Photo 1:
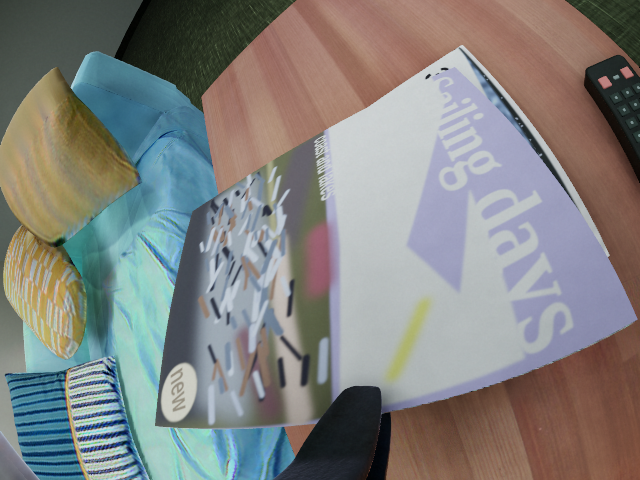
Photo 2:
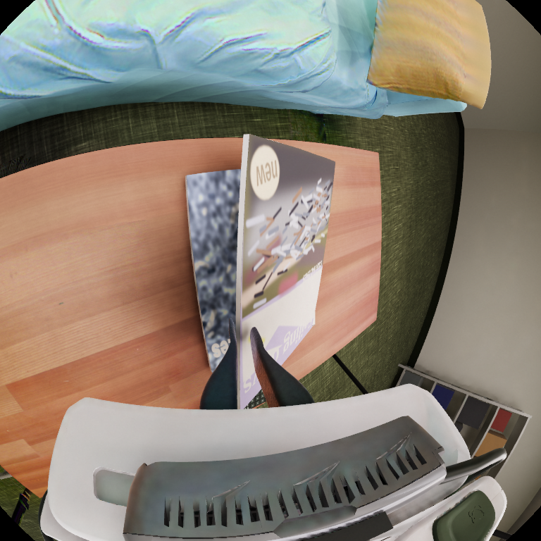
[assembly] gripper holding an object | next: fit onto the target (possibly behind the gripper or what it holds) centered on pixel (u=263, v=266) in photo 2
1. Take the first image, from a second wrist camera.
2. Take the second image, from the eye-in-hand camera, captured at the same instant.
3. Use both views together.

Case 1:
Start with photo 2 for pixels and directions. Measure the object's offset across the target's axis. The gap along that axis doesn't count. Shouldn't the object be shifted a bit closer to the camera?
No
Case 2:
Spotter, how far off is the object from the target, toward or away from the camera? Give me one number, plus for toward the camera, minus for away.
+20.6 mm
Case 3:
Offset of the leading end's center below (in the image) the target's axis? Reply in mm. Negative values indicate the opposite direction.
-1.7
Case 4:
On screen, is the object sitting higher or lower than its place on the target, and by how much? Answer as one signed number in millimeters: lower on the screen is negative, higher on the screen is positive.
+1.7 mm
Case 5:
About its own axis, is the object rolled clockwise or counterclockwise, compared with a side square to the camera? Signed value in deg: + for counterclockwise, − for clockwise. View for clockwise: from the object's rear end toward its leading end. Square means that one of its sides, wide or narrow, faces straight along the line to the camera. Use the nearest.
25
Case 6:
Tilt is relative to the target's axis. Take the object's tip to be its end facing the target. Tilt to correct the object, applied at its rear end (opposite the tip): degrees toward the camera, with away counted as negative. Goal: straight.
23°
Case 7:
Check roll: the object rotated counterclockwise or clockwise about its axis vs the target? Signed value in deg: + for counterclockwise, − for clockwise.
-2
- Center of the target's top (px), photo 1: [377, 228]
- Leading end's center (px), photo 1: [315, 242]
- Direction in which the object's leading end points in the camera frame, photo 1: [0.52, 0.51, 0.69]
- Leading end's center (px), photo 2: [291, 273]
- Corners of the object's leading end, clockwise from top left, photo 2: [242, 134], [332, 161], [309, 326], [236, 410]
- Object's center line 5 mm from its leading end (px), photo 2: [295, 274]
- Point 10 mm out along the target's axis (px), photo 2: [267, 267]
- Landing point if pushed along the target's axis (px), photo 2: [252, 261]
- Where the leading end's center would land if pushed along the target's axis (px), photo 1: [373, 254]
